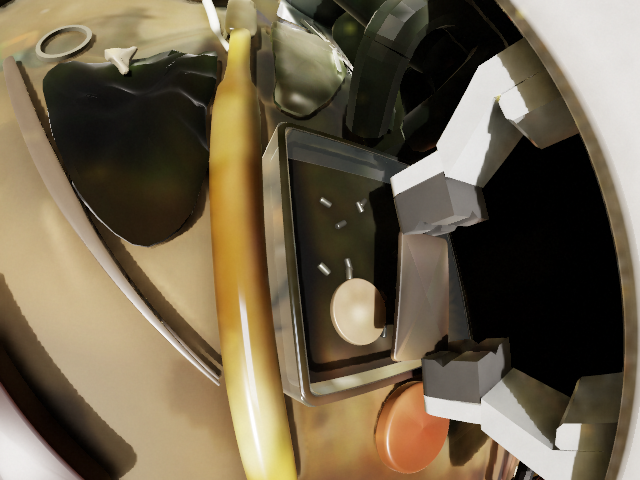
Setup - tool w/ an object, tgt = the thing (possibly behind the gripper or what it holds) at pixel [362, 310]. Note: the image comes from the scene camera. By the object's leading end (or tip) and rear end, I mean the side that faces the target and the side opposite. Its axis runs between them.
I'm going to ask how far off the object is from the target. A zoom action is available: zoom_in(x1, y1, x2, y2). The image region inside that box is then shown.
zoom_in(300, 180, 520, 400)
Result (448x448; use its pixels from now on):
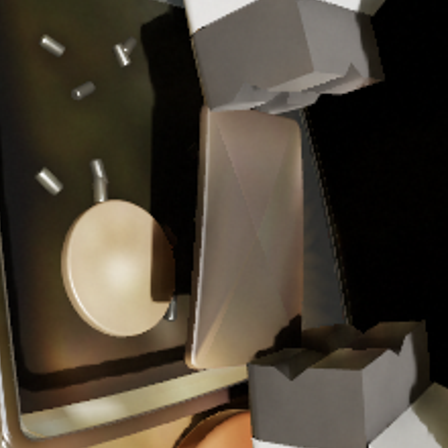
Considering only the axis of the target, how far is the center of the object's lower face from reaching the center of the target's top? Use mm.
20.6 mm
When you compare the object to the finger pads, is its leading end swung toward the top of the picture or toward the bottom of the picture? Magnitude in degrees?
Can't tell exactly from this view: probably between 13° up and 16° down. I'd look again from closer, or from another side.
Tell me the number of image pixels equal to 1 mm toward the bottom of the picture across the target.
6.9
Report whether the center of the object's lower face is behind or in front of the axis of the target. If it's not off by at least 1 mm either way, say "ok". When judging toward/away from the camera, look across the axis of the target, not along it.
Behind
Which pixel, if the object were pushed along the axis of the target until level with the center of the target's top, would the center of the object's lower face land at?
(136, 263)
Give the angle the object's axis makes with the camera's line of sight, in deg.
38
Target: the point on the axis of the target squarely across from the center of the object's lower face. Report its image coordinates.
(235, 238)
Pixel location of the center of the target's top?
(126, 266)
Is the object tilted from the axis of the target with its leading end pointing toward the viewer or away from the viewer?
Away
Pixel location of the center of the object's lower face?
(244, 234)
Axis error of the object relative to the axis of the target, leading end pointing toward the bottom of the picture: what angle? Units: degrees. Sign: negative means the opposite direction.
-5
